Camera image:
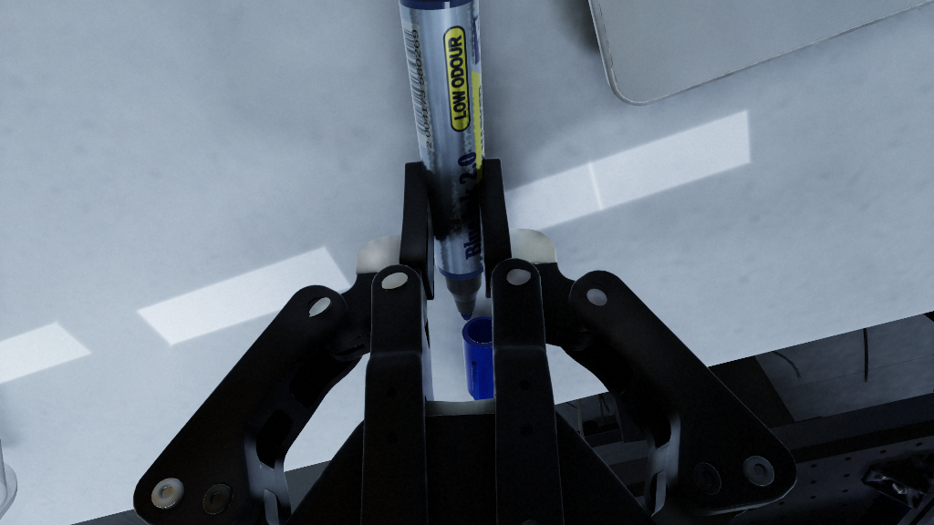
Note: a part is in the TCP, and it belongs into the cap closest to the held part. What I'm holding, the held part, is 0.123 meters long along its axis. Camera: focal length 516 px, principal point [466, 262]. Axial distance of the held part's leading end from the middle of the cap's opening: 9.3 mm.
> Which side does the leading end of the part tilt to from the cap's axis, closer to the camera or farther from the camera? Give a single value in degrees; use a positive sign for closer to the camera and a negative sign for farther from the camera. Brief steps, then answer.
If it were straight, the part would be seen about 47° from end-on
It's seen about 40° from end-on
Its back end leans 47 - 40 = 7° closer to the camera, so its leading end points farther from the camera
So: -7

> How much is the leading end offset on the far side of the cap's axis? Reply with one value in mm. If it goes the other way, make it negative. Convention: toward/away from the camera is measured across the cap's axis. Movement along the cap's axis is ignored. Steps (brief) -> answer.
Leading end at [467, 319], cap at [484, 330]
Gap along the axis ≈ 9.3 mm
Pushed straight in, it lands at [468, 336]
Its miss has a component of 5.4 px closer to the camera
Scale that way ≈ 1.77 px/mm
Offset = 5.4 / 1.77 = 3.1 mm
So: -3.1

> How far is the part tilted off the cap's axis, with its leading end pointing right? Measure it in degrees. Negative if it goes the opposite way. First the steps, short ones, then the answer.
Leading end at [467, 319]
50 mm back along its center line: [458, 218]
If it were straight, that would be at [460, 206]
The difference has a component of 2.6 px left
At about 3.1 px/mm, that's 2.6 / 3.1 = 0.8 mm
Its back end leans asin(0.8 / 50) = 1° that way, so its leading end points right
So: 1
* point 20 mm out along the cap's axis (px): [482, 292]
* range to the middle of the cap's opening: 20.8 cm
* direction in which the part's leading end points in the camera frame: [0.06, 0.72, 0.69]
